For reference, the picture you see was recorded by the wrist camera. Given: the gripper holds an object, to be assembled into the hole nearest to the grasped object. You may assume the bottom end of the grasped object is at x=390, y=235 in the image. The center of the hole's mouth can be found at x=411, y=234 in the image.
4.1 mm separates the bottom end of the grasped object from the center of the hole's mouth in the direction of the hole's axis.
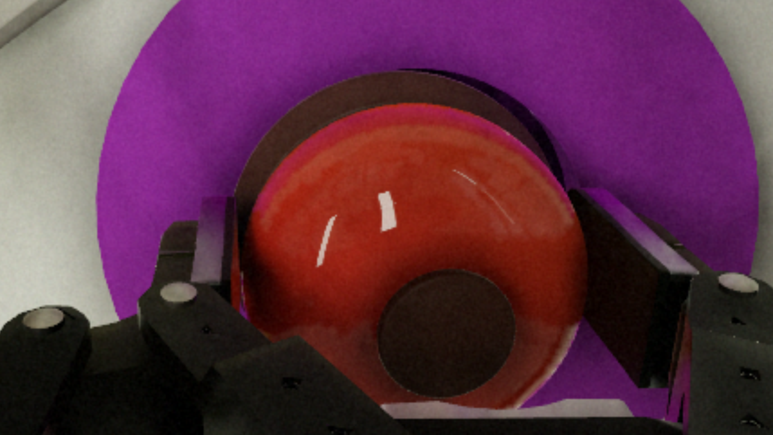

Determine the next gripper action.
Tilt the object's rear end 8° left and 2° towards the camera, pivoting on its leading end. Shift the object 4.5 mm right and 2.1 mm away from the camera. Then slide it straight in.
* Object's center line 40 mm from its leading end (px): x=438, y=322
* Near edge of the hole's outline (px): x=384, y=71
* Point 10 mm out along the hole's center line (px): x=415, y=251
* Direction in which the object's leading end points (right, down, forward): [-0.04, -0.26, 0.97]
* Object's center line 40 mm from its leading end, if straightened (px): x=401, y=319
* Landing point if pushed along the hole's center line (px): x=389, y=228
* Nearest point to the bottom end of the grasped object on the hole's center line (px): x=412, y=241
